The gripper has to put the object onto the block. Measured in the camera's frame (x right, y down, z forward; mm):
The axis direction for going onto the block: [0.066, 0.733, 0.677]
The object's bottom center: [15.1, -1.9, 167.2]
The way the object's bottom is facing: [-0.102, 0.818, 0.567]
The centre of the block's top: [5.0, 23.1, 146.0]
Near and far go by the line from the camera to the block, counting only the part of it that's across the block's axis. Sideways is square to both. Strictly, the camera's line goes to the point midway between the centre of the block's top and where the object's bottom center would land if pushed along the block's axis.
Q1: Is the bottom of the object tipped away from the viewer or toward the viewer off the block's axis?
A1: Toward
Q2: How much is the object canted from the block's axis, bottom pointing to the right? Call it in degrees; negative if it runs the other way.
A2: -9
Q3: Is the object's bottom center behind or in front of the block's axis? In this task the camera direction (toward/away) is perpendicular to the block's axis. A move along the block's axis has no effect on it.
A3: Behind
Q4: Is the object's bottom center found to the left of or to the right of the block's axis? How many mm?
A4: Right, 9.5 mm
